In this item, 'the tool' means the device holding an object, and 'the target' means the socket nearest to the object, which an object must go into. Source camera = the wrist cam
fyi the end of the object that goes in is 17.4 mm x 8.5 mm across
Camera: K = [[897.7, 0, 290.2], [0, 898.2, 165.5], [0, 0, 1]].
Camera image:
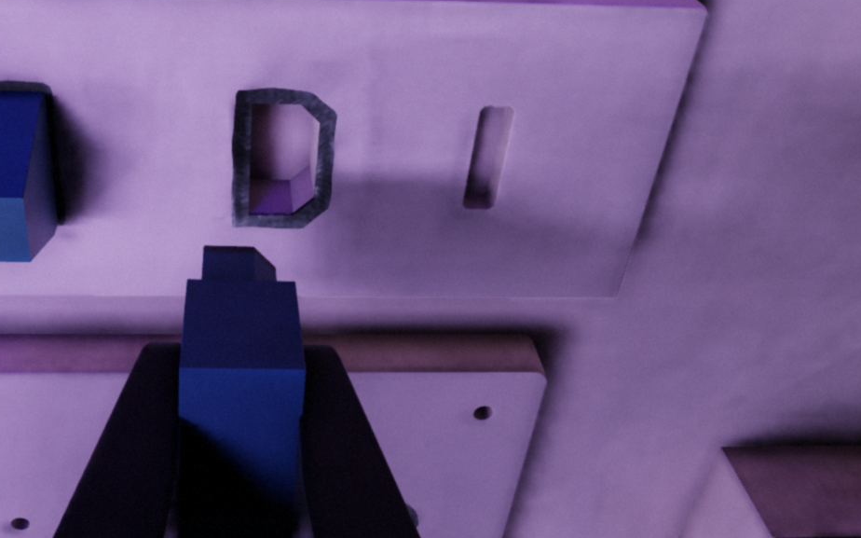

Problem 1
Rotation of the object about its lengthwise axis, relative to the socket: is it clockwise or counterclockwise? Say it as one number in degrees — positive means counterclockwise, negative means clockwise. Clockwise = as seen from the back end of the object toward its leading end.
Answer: -1
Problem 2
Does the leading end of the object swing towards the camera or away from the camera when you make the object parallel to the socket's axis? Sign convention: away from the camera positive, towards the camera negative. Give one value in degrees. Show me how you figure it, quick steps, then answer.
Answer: Leading end at (237, 309)
20 mm back along its center line: (238, 420)
If it were straight, that would be at (238, 442)
The difference has a component of 20.5 px towards the camera
At about 6.79 px/mm, that's 20.5 / 6.79 = 3.0 mm
Its back end leans asin(3.0 / 20) = 9° that way, so its leading end points away from the camera
Final answer: -9
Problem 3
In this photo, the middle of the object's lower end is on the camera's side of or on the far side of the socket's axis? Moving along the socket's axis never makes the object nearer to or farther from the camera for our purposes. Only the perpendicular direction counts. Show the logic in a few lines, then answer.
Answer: Leading end at (237, 309), socket at (283, 162)
Gap along the axis ≈ 24.2 mm
Pushed straight in, it lands at (236, 195)
Its miss has a component of 31.5 px away from the camera
Scale that way ≈ 5.9 px/mm
Offset = 31.5 / 5.9 = 5.3 mm
Final answer: far side
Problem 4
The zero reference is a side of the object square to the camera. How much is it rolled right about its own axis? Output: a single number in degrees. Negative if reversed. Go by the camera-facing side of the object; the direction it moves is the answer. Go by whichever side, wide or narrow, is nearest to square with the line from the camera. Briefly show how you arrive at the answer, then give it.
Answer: Across its leading end, its midline runs from (202, 309) to (272, 310)
Square to the camera, that would run from (202, 310) to (272, 309)
So it's rolled about 2° right
Final answer: +2
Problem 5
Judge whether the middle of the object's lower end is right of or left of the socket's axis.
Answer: left
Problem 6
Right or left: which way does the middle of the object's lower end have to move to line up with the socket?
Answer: right
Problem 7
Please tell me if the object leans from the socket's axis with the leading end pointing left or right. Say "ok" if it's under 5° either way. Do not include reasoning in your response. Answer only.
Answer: ok
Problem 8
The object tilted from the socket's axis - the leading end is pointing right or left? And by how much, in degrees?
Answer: 0°
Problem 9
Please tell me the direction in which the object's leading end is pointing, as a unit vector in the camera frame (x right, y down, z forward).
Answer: [-0.06, -0.41, 0.91]
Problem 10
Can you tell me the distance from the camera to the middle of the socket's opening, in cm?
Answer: 12.6 cm
